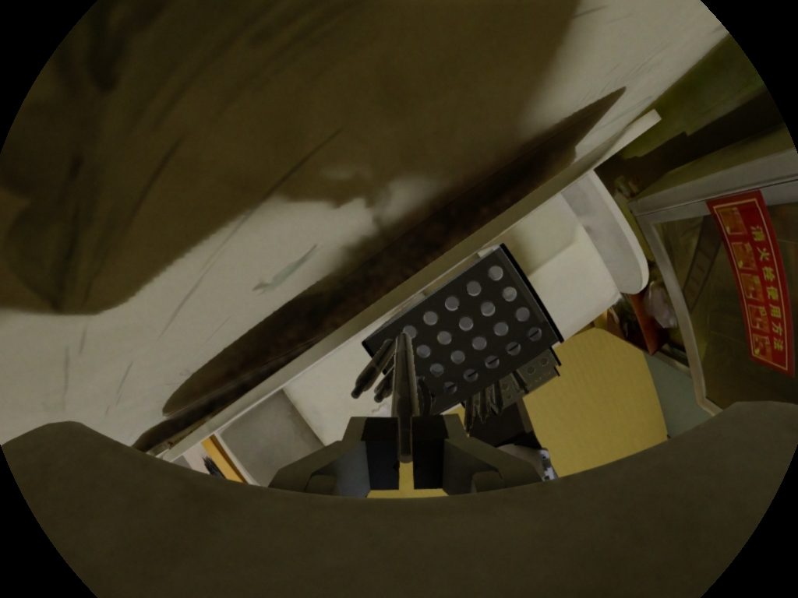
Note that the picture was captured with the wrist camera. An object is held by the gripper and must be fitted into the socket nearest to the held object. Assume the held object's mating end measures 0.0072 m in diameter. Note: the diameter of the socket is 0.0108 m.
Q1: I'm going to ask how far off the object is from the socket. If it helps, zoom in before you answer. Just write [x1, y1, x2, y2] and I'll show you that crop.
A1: [350, 270, 450, 370]
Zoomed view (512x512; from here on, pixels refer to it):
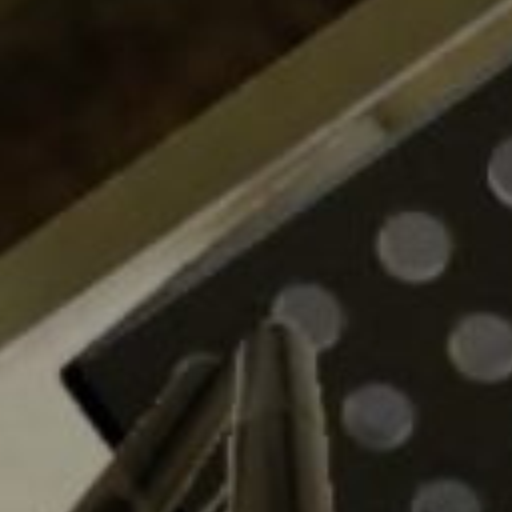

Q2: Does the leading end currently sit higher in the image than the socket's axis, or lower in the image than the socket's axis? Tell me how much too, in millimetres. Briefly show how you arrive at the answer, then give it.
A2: Leading end at (275, 327), socket at (306, 319)
Gap along the axis ≈ 15.7 mm
Pushed straight in, it lands at (296, 303)
Its miss has a component of 15.1 px toward the top of the picture
Scale that way ≈ 6.25 px/mm
Offset = 15.1 / 6.25 = 2.4 mm
Answer: 2.4 mm higher

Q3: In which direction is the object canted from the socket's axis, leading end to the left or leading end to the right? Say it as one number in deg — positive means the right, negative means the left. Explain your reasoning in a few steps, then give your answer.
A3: Leading end at (275, 327)
50 mm back along its center line: (277, 440)
If it were straight, that would be at (184, 432)
The difference has a component of 91.1 px to the right
At about 8.59 px/mm, that's 91.1 / 8.59 = 10.6 mm
Its tail end leans asin(10.6 / 50) = 12° that way, so its leading end points to the left
Answer: -12
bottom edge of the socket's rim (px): (306, 353)
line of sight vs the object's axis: 15 degrees
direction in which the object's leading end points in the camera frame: [0.01, -0.14, 0.99]
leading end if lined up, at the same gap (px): (286, 344)
